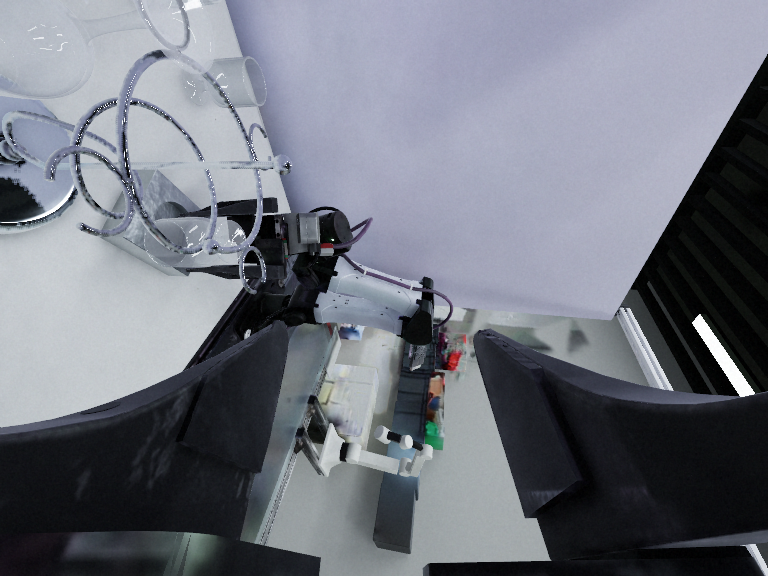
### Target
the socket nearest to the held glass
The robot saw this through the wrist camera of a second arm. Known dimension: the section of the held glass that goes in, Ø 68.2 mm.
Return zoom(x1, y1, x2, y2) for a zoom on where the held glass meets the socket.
zoom(120, 160, 300, 340)
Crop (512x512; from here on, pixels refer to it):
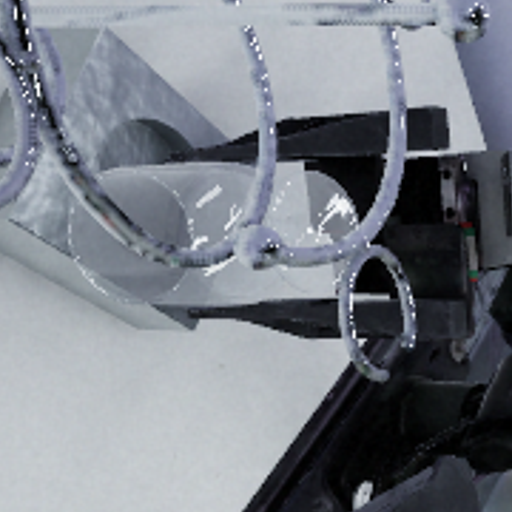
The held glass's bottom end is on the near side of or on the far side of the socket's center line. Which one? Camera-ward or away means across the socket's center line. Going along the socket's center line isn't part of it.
Near side
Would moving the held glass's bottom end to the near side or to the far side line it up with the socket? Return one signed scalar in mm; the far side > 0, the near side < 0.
18.6
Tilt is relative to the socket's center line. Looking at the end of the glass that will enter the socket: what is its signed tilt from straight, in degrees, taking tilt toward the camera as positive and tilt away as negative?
-7°
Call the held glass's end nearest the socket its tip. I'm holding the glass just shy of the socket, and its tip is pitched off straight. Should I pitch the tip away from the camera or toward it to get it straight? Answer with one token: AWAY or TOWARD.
TOWARD
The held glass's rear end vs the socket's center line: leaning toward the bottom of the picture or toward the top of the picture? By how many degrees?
Up, 3°
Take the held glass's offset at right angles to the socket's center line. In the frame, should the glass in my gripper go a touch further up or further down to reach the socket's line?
up
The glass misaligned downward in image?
Yes
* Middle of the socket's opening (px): [154, 190]
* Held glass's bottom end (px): [135, 236]
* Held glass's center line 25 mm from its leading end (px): [173, 236]
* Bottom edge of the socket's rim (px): [159, 261]
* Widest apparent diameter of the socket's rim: 145 px
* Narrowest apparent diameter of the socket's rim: 114 px
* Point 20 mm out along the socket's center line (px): [188, 191]
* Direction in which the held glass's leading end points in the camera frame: [-0.95, -0.02, 0.30]
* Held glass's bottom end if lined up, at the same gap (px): [162, 190]
